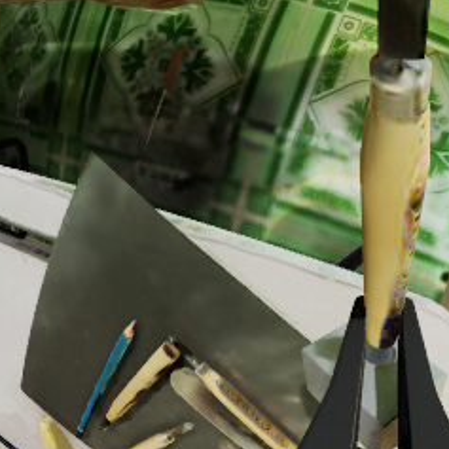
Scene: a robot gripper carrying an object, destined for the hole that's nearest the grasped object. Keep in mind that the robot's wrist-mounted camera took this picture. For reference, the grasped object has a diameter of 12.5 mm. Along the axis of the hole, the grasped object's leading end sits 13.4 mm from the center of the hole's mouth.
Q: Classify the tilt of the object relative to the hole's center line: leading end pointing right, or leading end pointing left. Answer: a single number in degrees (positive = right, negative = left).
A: 0

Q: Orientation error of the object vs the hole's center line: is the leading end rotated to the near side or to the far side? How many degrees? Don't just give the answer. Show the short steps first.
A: If it were straight, the object would be seen about 44° from end-on
It's seen about 20° from end-on
Its tail end leans 44 - 20 = 24° to the near side, so its leading end points to the far side
Answer: far side, 24°

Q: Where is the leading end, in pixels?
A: (381, 334)

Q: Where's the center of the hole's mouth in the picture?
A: (379, 352)

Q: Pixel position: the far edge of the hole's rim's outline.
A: (380, 339)

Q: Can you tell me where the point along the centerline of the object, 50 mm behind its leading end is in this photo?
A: (386, 269)

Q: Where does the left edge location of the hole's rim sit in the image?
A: (362, 350)

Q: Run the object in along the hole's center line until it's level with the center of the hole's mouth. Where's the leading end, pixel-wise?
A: (379, 357)

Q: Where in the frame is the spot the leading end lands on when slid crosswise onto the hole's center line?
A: (381, 329)

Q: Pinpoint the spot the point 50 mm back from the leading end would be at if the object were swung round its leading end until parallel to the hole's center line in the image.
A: (390, 218)
